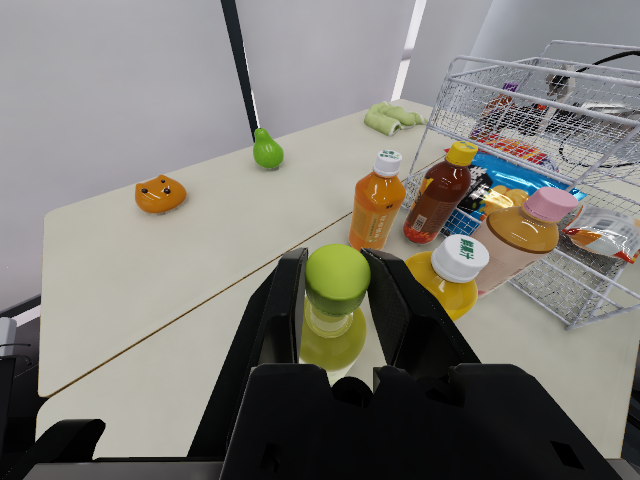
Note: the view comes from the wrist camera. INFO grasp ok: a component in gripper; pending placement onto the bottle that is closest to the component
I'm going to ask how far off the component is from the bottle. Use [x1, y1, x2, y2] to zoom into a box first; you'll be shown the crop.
[280, 250, 380, 350]
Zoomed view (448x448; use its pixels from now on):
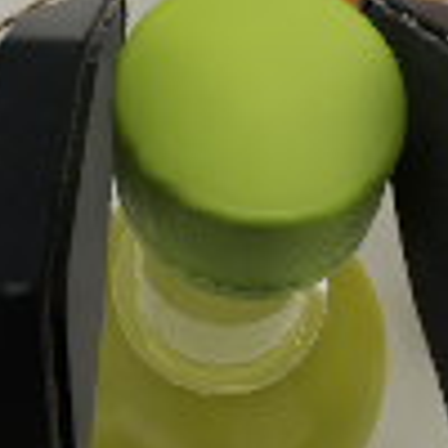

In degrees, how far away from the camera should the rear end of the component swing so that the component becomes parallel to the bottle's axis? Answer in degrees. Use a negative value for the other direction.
0

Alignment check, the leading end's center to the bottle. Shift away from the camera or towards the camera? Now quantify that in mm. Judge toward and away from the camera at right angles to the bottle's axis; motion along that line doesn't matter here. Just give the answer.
1.8 mm away

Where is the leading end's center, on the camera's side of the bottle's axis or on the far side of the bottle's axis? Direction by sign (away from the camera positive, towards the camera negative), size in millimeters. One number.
-1.8

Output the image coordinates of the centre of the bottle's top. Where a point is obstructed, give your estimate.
(225, 232)

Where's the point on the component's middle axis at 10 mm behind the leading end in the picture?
(252, 124)

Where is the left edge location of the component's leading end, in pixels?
(116, 151)

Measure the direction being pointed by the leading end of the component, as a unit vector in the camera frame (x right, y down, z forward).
[-0.01, 0.64, 0.77]

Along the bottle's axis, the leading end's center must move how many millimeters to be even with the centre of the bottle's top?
22.4 mm

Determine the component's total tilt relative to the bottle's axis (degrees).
1
